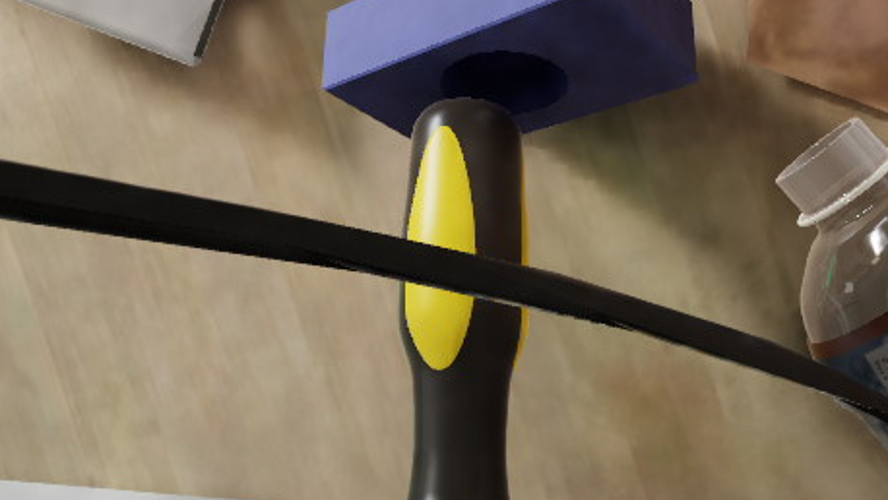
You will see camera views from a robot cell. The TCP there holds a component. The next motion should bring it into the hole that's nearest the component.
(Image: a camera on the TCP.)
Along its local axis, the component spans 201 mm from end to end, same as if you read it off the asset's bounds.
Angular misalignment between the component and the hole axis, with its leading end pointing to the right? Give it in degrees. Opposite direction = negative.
0.3
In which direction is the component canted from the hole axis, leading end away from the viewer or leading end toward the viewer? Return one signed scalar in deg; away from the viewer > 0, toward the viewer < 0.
-4.9
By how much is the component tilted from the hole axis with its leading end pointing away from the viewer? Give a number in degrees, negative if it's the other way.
-4.9
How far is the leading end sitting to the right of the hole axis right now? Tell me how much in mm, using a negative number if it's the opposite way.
-8.0
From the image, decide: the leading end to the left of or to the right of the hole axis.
Left
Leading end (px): (467, 107)
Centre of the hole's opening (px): (503, 85)
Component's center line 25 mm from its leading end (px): (464, 215)
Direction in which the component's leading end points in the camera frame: [0.03, -0.97, 0.26]
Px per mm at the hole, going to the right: 4.5
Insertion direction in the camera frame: [0.03, -0.94, 0.34]
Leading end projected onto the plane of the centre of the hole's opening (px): (467, 88)
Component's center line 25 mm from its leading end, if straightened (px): (465, 211)
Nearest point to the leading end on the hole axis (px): (503, 104)
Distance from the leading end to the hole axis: 8.2 mm
